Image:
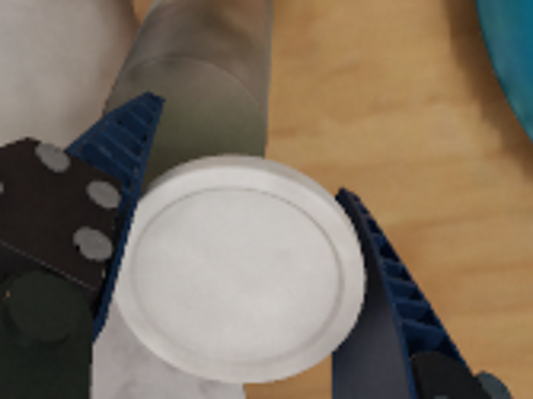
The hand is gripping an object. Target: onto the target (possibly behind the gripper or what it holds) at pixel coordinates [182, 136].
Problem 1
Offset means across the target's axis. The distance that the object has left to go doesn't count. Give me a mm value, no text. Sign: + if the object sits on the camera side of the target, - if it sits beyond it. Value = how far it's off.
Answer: 2.5
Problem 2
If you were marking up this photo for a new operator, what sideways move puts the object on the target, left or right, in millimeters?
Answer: Left, 14.7 mm
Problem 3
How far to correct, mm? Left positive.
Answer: 14.7 mm
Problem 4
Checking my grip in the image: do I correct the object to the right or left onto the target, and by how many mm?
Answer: Left, 14.7 mm
